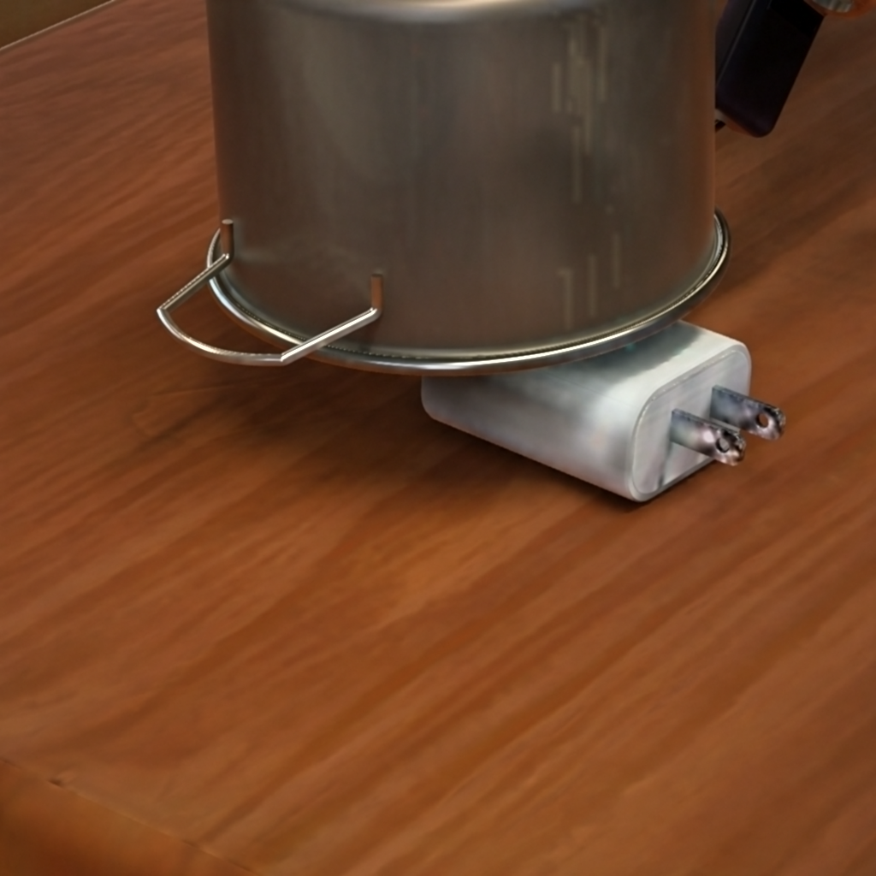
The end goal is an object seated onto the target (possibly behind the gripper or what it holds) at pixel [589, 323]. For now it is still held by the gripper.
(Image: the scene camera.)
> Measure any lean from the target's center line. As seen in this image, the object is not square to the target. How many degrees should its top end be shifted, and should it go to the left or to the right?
4.6 degrees, to the right
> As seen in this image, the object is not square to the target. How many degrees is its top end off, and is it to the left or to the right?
4.6 degrees, to the left
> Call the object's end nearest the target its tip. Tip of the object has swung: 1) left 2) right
2
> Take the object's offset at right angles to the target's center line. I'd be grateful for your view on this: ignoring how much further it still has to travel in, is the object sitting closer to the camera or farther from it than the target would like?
farther
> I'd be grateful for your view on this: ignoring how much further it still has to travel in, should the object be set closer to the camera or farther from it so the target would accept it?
closer
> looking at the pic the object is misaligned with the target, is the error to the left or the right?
to the left
